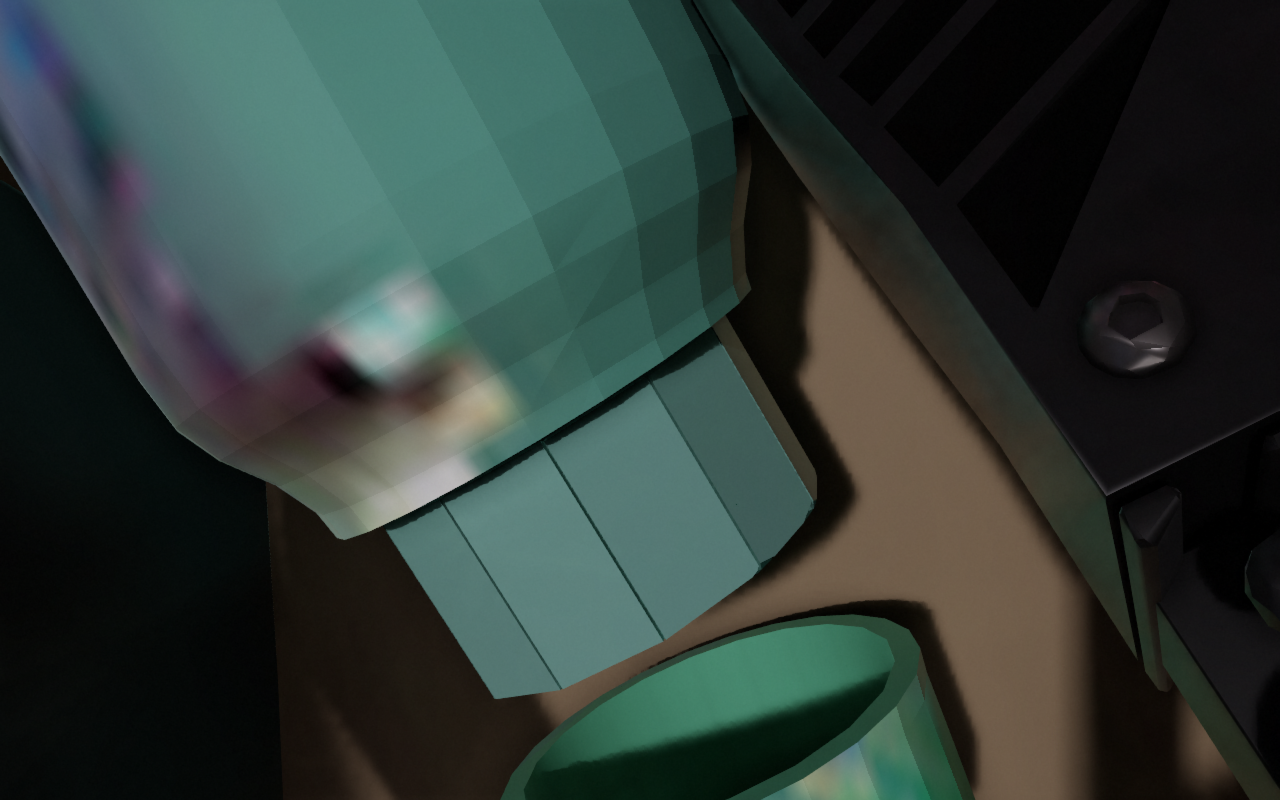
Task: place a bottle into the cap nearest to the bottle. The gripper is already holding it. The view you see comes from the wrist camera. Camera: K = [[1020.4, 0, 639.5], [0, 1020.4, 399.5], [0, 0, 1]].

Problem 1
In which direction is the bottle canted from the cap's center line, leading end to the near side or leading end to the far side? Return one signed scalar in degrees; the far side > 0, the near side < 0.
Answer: +4

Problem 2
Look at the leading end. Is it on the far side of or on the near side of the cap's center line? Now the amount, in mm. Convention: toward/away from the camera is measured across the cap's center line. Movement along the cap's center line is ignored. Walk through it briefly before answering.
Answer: Leading end at [648, 573], cap at [705, 714]
Gap along the axis ≈ 14.6 mm
Pushed straight in, it lands at [710, 724]
Its miss has a component of 11.1 px to the near side
Scale that way ≈ 4.01 px/mm
Offset = 11.1 / 4.01 = 2.8 mm
Answer: Near side, 2.8 mm

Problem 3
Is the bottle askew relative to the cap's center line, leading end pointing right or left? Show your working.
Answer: Leading end at [648, 573]
50 mm back along its center line: [338, 66]
If it were straight, that would be at [428, 38]
The difference has a component of 92.1 px left
At about 11.98 px/mm, that's 92.1 / 11.98 = 7.7 mm
Its back end leans asin(7.7 / 50) = 9° that way, so its leading end points right
Answer: Right
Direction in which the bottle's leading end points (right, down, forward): [0.51, 0.85, 0.12]
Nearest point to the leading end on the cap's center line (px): [644, 567]
